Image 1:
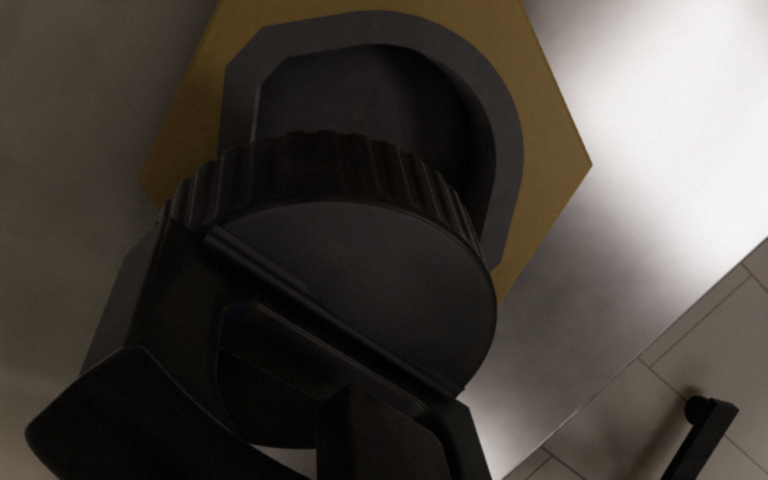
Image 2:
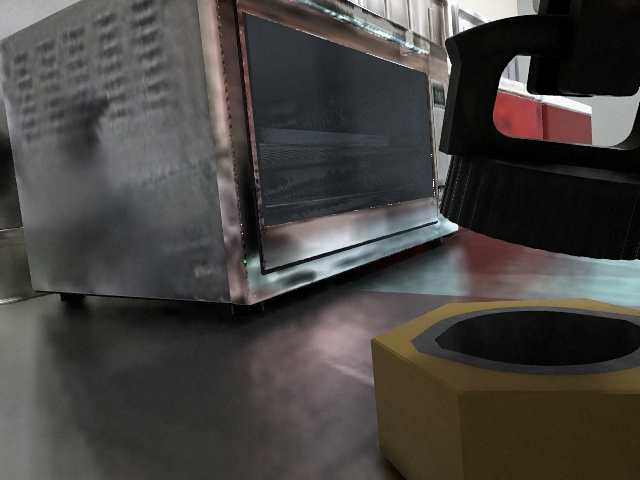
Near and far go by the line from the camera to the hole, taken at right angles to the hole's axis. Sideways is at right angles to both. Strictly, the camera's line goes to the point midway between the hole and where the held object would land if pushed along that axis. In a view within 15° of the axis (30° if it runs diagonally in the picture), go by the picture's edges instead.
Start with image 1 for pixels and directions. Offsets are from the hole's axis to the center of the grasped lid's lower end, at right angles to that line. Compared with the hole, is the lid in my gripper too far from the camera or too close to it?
It's too far from the camera.

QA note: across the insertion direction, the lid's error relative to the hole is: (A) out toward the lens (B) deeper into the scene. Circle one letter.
B

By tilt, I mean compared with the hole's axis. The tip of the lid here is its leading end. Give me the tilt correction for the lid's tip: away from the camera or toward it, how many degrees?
Away from the camera, 15°

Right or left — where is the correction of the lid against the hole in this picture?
Right

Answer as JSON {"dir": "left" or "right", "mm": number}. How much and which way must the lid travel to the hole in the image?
{"dir": "right", "mm": 19.7}
